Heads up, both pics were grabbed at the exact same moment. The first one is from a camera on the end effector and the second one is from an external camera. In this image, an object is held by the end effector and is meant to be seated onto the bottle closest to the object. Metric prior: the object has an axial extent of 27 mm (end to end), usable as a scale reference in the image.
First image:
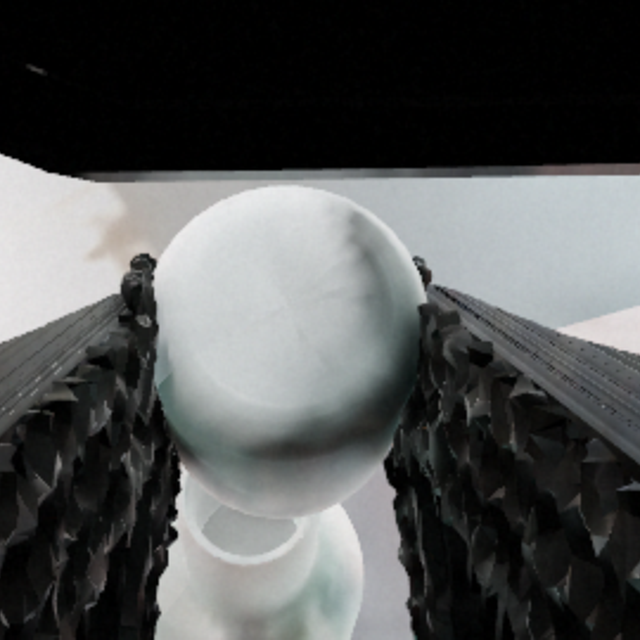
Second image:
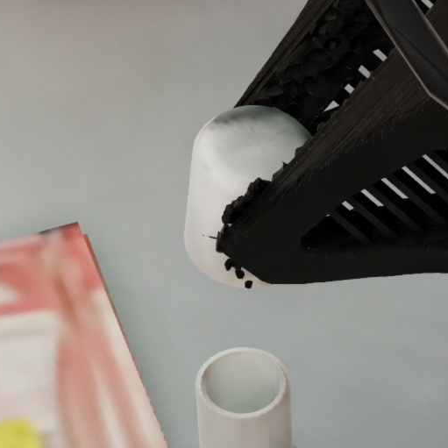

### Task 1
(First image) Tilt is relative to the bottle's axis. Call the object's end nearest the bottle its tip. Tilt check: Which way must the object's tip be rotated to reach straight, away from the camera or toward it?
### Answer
The tip must be rotated 6° toward the camera.

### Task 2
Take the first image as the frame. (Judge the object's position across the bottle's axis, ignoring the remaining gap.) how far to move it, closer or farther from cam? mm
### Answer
farther, 2 mm

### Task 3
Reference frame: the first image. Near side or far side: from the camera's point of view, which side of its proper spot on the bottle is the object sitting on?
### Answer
Near side

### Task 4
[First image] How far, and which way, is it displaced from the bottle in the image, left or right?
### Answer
3 mm right

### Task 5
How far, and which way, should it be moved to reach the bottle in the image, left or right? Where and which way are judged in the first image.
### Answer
3 mm left

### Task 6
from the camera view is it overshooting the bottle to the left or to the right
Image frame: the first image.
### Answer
to the right
